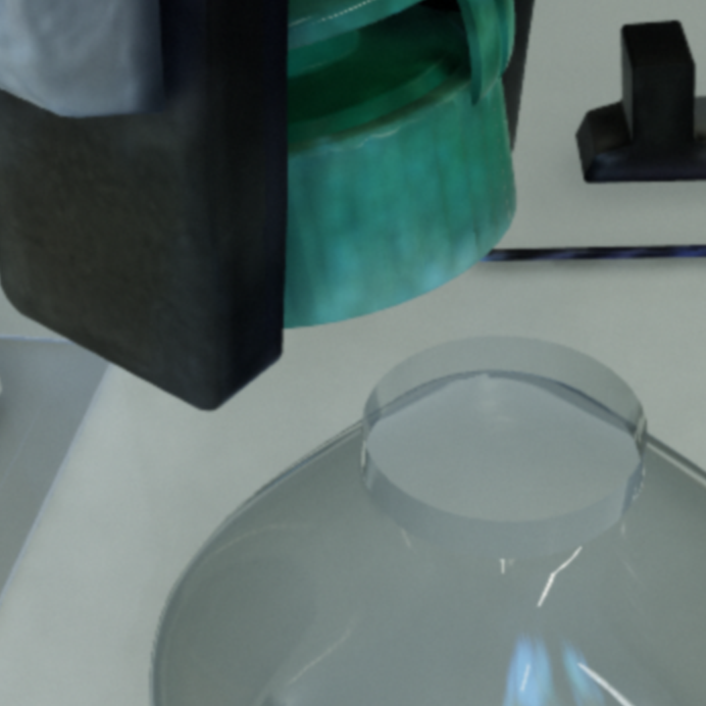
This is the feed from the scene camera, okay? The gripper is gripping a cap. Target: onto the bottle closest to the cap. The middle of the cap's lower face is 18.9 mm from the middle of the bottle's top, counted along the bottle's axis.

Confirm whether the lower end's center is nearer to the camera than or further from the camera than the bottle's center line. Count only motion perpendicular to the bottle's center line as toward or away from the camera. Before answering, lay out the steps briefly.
Lower end at [326, 230], bottle at [500, 459]
Gap along the axis ≈ 18.9 mm
Pushed straight on, it lands at [335, 413]
Its miss has a component of 45.5 px further from the camera
Scale that way ≈ 7.65 px/mm
Offset = 45.5 / 7.65 = 5.9 mm
Answer: further

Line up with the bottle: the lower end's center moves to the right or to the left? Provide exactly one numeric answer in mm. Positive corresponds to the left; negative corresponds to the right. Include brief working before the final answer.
Lower end at [326, 230], bottle at [500, 459]
Gap along the axis ≈ 18.9 mm
Pushed straight on, it lands at [335, 413]
Its miss has a component of 164.9 px to the left
Scale that way ≈ 11.56 px/mm
Offset = 164.9 / 11.56 = 14.3 mm
Answer: -14.3

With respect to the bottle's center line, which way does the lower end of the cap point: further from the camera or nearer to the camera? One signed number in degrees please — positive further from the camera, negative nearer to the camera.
-6

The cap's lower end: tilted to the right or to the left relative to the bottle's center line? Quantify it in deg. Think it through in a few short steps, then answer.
Lower end at [326, 230]
10 mm back along its center line: [300, 108]
If it were straight, that would be at [320, 113]
The difference has a component of 20.9 px to the left
At about 13.54 px/mm, that's 20.9 / 13.54 = 1.5 mm
Its back end leans asin(1.5 / 10) = 9° that way, so its lower end points to the right
Answer: 9° right
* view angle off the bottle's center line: 48°
